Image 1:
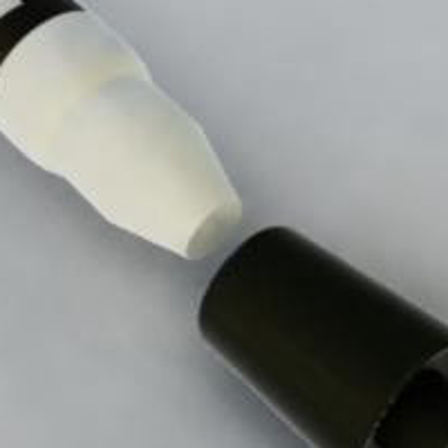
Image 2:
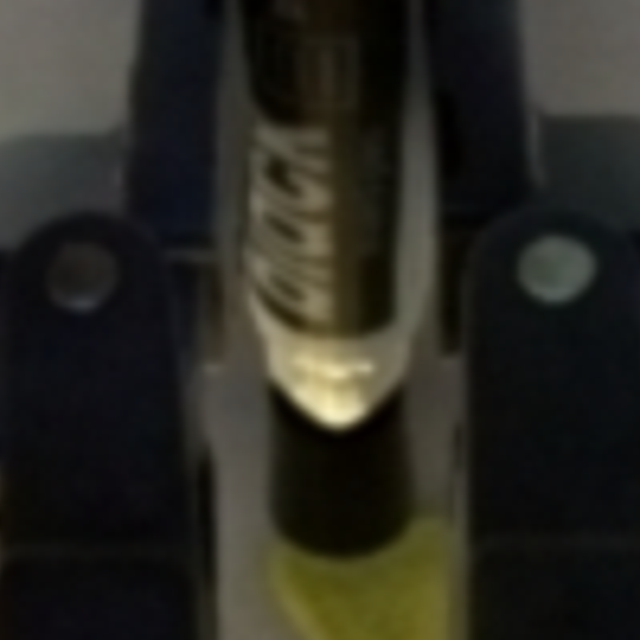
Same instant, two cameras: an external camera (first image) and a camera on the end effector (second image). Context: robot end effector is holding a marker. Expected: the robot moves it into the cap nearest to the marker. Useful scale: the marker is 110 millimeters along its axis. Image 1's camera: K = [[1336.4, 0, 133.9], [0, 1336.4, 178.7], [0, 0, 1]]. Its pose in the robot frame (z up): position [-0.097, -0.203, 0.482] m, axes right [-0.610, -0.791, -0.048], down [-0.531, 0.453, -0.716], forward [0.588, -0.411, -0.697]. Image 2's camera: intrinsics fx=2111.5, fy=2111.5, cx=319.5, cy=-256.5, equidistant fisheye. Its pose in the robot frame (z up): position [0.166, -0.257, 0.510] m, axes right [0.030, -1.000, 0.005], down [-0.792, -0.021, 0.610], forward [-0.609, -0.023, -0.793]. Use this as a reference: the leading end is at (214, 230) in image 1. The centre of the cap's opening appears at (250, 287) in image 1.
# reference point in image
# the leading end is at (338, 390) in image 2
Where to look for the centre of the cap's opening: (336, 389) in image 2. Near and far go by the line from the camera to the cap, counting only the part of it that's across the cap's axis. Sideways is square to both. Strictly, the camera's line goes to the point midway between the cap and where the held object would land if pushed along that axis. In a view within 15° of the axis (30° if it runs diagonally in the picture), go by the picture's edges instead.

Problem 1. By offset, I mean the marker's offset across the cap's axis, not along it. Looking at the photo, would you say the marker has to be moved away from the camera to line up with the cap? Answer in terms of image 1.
Yes

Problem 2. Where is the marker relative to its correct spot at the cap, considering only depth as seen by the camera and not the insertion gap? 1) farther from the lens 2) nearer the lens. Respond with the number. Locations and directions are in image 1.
2

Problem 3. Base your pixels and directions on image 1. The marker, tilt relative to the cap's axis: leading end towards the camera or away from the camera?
Away

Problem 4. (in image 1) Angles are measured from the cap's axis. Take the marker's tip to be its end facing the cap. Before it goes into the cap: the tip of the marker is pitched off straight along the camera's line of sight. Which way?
Away from the lens

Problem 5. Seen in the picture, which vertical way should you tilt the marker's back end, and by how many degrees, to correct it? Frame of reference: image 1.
Down, 6°

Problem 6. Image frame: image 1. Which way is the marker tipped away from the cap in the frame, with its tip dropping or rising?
dropping

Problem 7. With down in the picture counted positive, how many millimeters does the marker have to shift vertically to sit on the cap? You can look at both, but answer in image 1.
2.4 mm

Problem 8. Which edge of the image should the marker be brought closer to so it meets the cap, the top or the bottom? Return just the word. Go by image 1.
bottom
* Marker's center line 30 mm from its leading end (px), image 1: (41, 66)
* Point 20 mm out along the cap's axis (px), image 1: (126, 190)
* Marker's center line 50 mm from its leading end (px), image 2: (336, 141)
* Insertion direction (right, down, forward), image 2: [0.03, 0.79, 0.61]
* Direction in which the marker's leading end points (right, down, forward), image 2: [0.01, 0.69, 0.73]
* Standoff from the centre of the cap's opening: 0.0057 m
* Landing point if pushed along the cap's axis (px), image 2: (339, 419)
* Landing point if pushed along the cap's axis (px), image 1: (252, 259)
